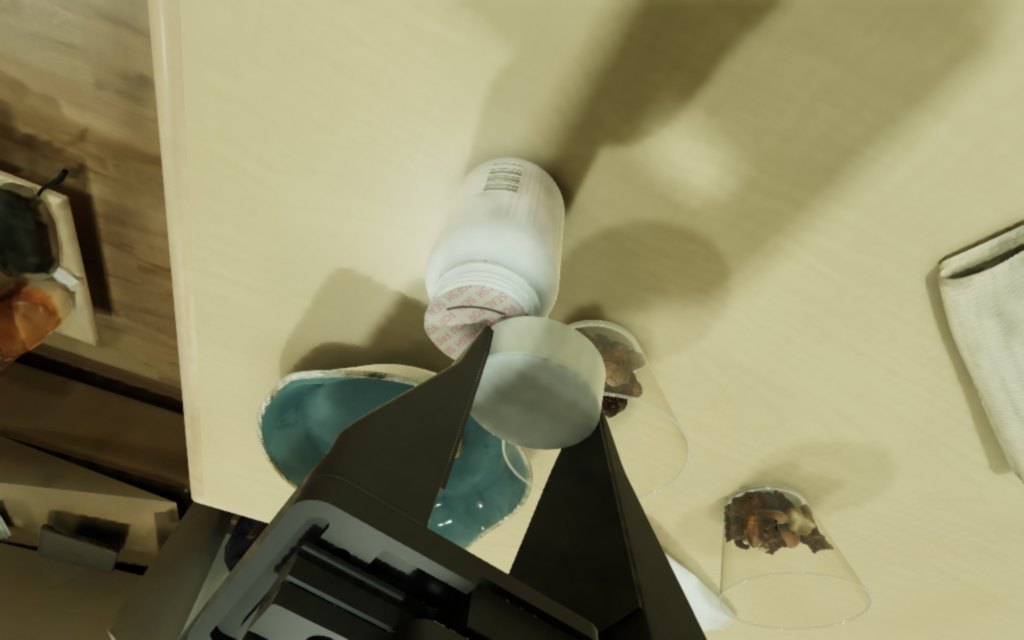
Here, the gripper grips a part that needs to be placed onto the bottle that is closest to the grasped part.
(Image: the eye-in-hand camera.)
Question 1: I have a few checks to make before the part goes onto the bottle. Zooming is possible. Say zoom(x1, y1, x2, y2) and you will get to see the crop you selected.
zoom(410, 110, 810, 510)
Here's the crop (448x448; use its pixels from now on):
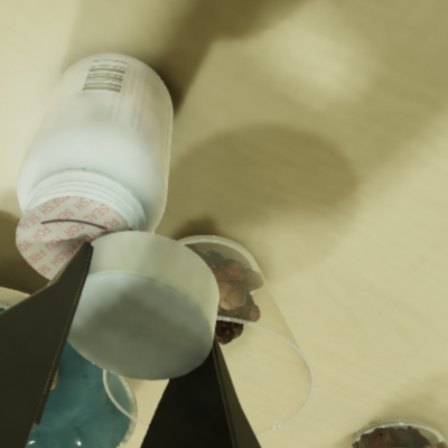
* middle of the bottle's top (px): [77, 248]
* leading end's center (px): [144, 288]
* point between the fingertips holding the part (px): [141, 302]
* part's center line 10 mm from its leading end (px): [137, 313]
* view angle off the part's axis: 45.8 degrees
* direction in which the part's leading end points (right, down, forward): [0.24, -0.62, 0.75]
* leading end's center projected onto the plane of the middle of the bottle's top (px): [145, 276]
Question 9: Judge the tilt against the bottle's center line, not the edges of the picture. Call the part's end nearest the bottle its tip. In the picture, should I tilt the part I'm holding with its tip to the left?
Yes
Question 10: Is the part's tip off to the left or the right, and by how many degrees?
The right, 6.9°
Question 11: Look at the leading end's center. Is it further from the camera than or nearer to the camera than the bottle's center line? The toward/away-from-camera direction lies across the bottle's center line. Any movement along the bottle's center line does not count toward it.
further
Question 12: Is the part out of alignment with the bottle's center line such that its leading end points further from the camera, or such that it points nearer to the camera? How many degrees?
0.1 degrees further
